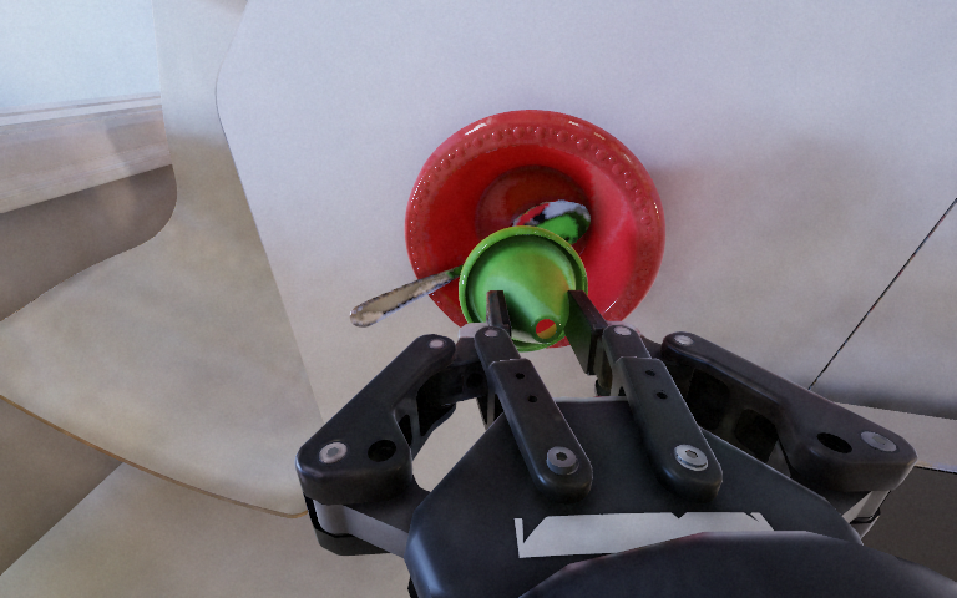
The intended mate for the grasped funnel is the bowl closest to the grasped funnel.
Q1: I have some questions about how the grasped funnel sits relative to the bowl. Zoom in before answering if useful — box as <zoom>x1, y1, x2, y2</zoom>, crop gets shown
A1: <zoom>360, 0, 870, 510</zoom>
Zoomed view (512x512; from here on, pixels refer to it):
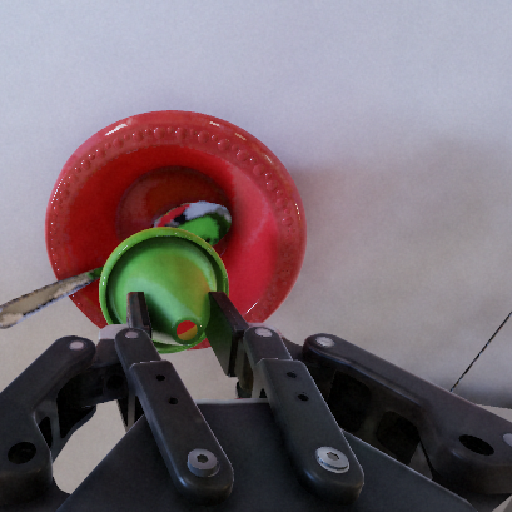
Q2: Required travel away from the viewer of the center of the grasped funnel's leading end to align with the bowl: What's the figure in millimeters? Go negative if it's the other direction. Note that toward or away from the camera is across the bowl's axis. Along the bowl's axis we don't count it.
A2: -10.4
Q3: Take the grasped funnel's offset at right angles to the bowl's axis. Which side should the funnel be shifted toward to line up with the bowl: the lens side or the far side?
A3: the lens side
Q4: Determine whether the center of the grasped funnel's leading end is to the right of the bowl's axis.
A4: yes
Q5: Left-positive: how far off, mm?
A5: -2.8 mm
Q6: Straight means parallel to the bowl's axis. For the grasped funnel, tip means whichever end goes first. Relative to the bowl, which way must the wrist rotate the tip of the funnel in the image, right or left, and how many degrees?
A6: Right, 10 degrees
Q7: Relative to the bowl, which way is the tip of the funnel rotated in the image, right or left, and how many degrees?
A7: Left, 10 degrees
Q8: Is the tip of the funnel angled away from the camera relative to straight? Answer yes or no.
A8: yes
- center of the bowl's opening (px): (164, 258)
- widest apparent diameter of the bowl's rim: 234 px
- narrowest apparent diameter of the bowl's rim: 211 px
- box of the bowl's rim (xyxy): [55, 133, 289, 346]
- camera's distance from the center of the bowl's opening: 21.9 cm
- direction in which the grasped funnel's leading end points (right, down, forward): [-0.03, -0.26, 0.97]
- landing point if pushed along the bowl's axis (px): (165, 274)
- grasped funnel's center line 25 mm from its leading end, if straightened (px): (156, 316)
